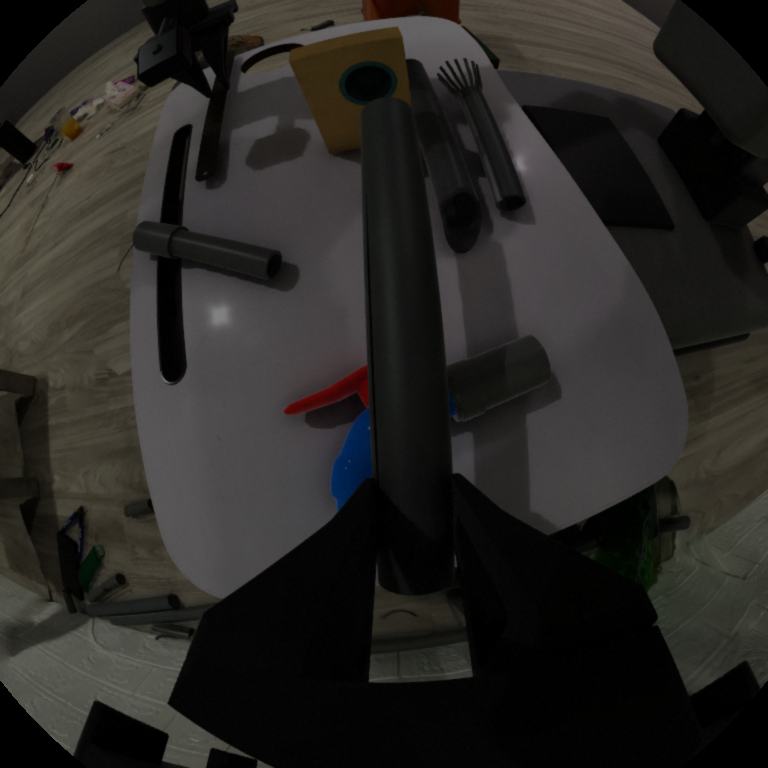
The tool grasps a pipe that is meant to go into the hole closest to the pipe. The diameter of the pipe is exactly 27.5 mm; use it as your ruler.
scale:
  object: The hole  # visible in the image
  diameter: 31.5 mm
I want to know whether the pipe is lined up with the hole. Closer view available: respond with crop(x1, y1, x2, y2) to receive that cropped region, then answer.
crop(230, 0, 560, 330)
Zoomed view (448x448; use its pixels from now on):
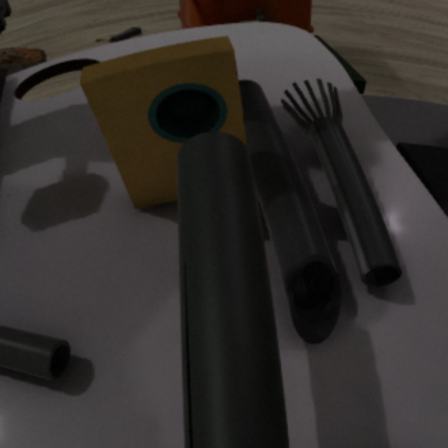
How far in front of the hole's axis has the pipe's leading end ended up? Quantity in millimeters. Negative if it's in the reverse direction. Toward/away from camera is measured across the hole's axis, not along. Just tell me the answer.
15.6
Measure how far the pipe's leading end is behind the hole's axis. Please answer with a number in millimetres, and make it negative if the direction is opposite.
-15.6
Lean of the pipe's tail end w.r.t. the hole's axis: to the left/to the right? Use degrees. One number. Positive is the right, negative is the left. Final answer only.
-3.5
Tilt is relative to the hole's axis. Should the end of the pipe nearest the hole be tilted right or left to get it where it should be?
left
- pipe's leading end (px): [213, 158]
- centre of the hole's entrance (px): [187, 114]
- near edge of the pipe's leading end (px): [208, 131]
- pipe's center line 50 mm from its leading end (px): [221, 246]
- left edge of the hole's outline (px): [156, 120]
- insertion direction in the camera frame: [-0.11, -0.98, 0.14]
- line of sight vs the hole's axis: 30.6°
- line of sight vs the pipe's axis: 36.7°
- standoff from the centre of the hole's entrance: 65.8 mm
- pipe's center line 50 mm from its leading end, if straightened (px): [230, 245]
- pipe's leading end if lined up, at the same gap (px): [200, 188]
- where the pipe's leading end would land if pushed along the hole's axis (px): [197, 87]
